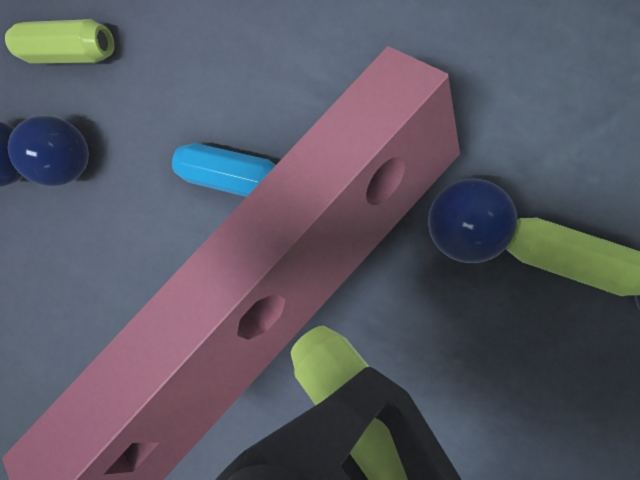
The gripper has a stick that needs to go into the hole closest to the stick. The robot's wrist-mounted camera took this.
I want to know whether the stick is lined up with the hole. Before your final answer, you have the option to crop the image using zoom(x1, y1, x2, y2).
zoom(210, 180, 510, 480)
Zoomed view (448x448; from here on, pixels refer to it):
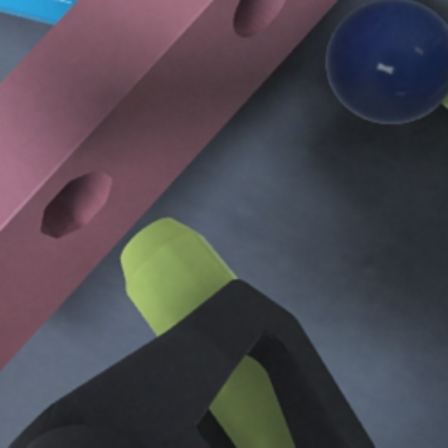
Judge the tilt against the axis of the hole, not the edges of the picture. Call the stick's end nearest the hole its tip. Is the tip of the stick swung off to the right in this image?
Yes.
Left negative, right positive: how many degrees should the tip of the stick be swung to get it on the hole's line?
-5°
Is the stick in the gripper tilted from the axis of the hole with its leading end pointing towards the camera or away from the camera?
Towards
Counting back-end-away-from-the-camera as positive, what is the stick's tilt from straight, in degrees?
3 degrees
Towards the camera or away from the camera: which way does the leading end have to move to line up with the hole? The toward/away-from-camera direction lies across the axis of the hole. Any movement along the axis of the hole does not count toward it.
Away
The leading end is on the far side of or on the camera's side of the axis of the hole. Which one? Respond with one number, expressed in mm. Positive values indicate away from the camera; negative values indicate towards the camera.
-4.7
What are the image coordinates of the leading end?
(147, 239)
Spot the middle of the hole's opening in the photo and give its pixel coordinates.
(77, 204)
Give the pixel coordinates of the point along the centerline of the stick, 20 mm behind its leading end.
(207, 317)
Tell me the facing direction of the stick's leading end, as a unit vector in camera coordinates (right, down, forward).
[-0.59, -0.64, 0.49]
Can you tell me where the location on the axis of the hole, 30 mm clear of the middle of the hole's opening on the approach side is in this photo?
(162, 300)
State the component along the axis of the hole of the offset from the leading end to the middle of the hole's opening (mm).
20.0
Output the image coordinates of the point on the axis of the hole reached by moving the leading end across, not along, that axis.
(132, 266)
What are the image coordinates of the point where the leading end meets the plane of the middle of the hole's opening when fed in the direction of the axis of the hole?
(90, 178)
